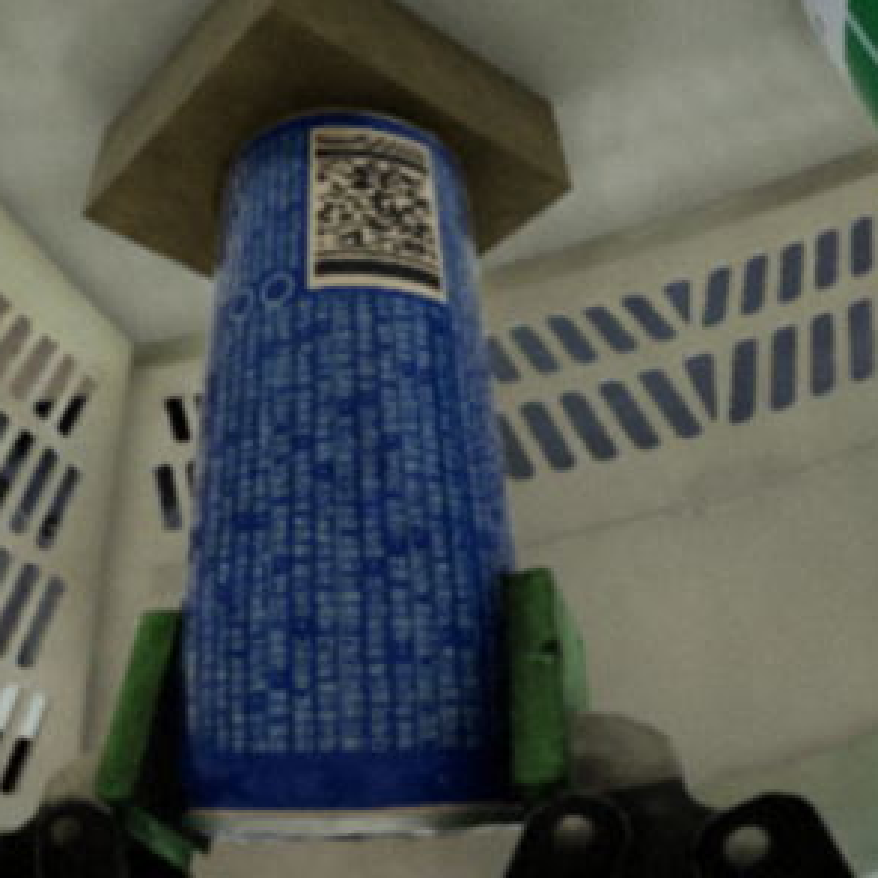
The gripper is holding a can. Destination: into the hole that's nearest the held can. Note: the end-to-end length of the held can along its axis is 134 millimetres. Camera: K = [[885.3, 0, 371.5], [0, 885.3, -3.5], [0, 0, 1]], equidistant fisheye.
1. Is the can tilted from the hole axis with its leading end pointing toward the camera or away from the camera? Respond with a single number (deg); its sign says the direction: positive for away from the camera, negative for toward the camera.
1
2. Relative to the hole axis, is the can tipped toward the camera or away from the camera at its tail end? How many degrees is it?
toward, 1°
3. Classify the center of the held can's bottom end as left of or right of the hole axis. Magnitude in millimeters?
right, 3.9 mm
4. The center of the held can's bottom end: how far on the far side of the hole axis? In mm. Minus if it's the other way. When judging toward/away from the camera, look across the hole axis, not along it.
-8.4
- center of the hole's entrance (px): [327, 207]
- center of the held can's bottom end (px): [345, 184]
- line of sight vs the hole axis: 49°
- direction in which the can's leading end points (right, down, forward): [-0.03, -0.57, 0.82]
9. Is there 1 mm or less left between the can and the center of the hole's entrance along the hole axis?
yes
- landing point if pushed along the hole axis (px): [345, 182]
